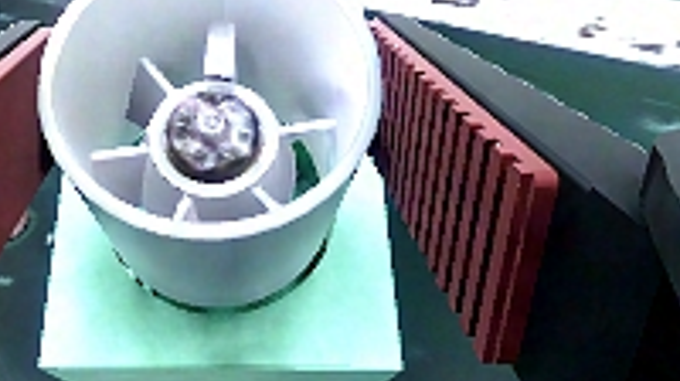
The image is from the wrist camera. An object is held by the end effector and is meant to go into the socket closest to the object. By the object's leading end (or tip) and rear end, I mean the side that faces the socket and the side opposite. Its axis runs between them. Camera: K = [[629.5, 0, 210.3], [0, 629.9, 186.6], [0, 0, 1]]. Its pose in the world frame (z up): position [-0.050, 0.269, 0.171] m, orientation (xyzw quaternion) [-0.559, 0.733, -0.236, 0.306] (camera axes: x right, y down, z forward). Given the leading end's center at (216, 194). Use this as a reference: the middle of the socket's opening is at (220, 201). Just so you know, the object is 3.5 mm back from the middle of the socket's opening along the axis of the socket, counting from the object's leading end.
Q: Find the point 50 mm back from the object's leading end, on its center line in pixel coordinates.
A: (210, 89)

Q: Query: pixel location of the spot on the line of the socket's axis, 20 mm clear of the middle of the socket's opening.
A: (216, 165)

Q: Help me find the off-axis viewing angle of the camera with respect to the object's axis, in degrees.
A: 21 deg

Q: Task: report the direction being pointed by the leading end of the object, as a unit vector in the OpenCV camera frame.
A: [0.03, 0.37, 0.93]

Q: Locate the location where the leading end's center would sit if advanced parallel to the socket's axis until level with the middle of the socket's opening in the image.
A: (217, 199)

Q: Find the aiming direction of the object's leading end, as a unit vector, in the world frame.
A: [0.41, 0.06, -0.91]

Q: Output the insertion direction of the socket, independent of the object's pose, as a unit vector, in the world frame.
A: [0.35, 0.05, -0.93]

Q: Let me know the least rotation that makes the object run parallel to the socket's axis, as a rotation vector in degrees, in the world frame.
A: [-1, 3, 0]
